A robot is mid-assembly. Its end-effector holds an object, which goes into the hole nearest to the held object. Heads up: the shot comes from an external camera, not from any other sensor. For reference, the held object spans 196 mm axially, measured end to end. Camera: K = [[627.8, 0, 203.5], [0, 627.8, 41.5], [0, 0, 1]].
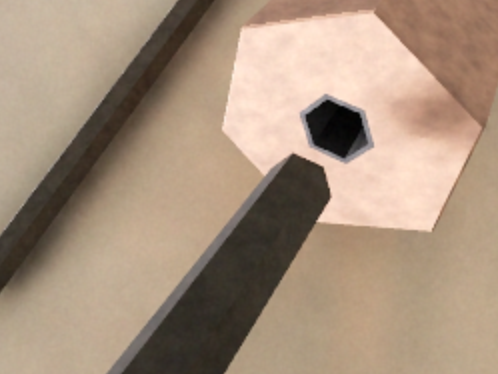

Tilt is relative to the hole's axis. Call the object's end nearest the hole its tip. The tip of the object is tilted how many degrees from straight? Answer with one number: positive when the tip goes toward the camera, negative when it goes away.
-5.0°
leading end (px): [301, 181]
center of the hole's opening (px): [335, 129]
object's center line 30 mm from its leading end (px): [207, 315]
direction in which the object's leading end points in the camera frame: [0.49, -0.35, 0.80]
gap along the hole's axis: 15.3 mm
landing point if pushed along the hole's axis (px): [334, 129]
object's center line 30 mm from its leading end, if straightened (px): [205, 331]
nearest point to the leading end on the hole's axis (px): [302, 182]
